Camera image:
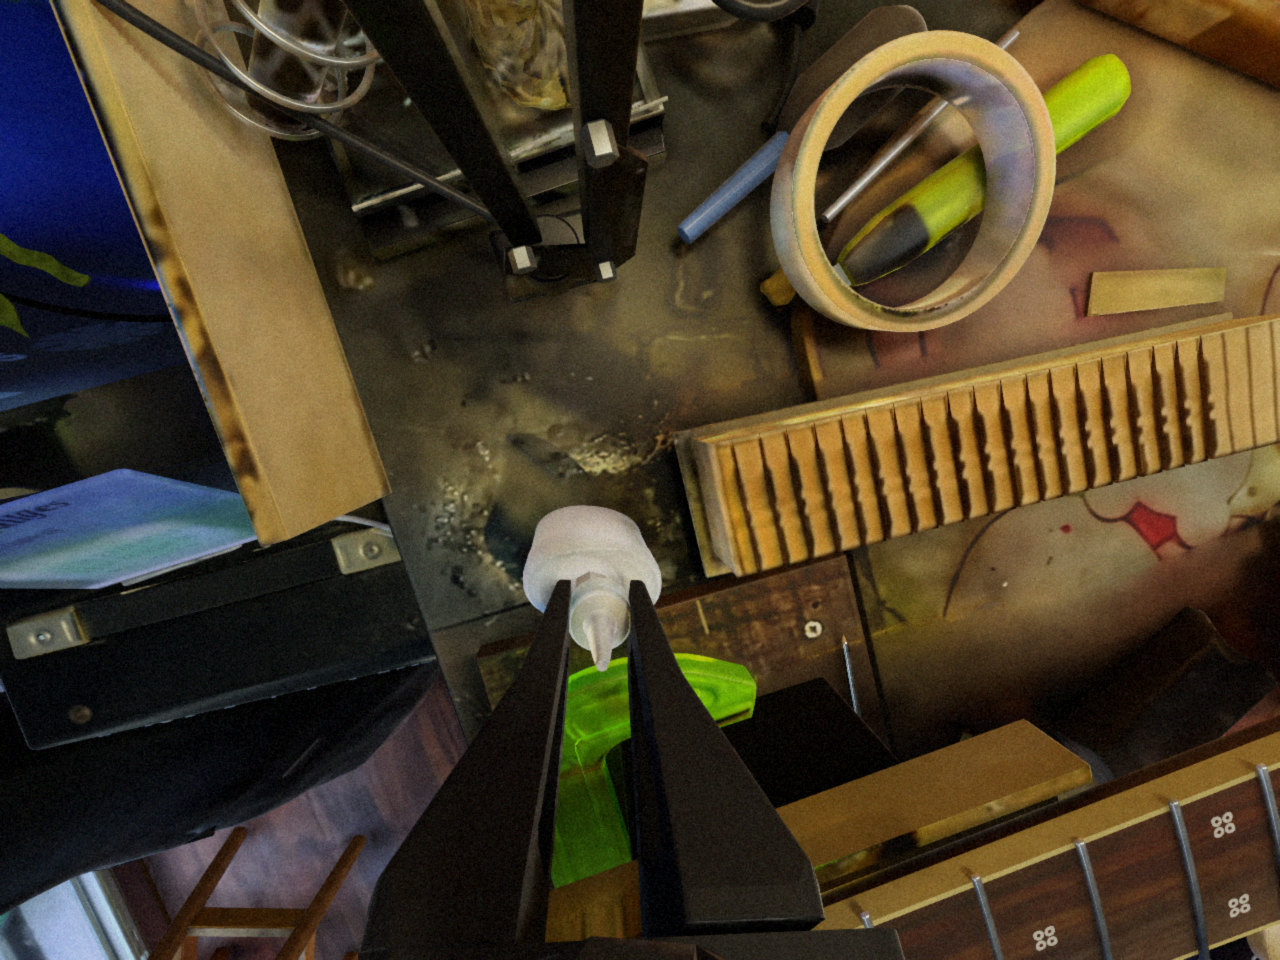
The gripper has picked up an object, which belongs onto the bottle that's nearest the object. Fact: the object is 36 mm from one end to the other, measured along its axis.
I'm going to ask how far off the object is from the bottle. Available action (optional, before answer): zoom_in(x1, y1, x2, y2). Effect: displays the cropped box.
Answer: zoom_in(520, 530, 690, 700)
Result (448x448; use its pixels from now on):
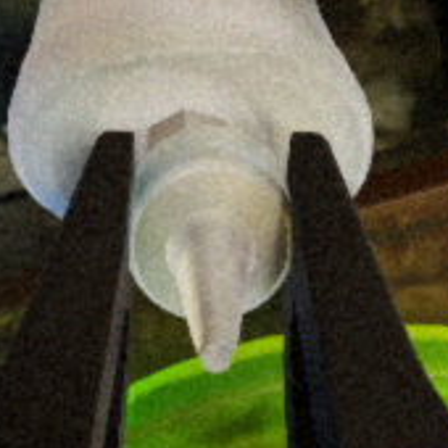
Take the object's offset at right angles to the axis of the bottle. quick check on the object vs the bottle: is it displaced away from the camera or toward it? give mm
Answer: toward the camera, 2.9 mm
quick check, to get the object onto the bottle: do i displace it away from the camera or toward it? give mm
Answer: away from the camera, 2.9 mm
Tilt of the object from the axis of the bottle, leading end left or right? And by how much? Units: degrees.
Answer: Right, 0.7 deg
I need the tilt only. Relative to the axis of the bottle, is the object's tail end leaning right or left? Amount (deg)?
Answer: Left, 0.7 deg
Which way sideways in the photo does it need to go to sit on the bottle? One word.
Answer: left
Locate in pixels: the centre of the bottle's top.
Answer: (190, 182)
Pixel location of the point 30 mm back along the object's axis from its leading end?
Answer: (215, 329)
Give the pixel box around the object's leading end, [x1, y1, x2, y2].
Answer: [128, 125, 289, 281]
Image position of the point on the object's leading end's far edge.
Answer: (214, 281)
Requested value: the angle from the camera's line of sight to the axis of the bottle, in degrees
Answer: 19.3 deg
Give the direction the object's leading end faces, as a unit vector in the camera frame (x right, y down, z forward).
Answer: [-0.09, -0.12, 0.99]
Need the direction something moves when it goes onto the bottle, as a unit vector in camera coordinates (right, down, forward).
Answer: [-0.10, -0.13, 0.99]
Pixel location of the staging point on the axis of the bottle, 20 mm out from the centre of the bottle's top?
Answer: (194, 251)
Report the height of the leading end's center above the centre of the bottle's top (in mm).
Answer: 15.1 mm
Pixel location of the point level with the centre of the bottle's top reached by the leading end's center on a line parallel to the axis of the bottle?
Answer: (205, 156)
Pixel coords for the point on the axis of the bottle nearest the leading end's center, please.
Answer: (193, 233)
